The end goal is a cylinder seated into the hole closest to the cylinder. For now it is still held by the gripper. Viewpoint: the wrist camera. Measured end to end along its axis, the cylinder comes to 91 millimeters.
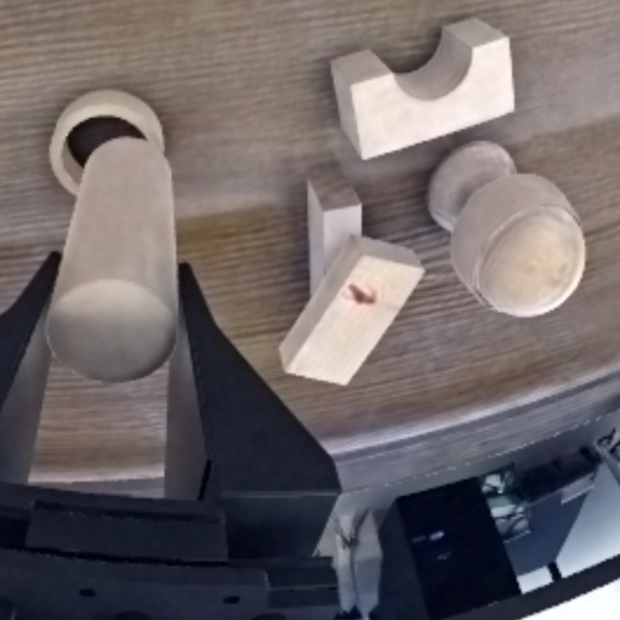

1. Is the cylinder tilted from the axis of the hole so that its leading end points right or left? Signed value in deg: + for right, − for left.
0
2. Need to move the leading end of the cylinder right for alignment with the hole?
No
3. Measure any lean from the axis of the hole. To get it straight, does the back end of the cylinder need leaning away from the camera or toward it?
Away from the camera
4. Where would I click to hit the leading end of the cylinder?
(127,178)
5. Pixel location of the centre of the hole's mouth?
(106,156)
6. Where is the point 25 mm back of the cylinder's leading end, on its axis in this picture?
(124,209)
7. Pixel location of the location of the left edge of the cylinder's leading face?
(84,172)
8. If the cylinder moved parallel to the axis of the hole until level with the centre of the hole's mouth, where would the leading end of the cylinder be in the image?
(129,158)
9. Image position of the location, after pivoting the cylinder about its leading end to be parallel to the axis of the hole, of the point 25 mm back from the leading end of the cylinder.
(123,215)
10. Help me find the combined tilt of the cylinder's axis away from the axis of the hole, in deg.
5
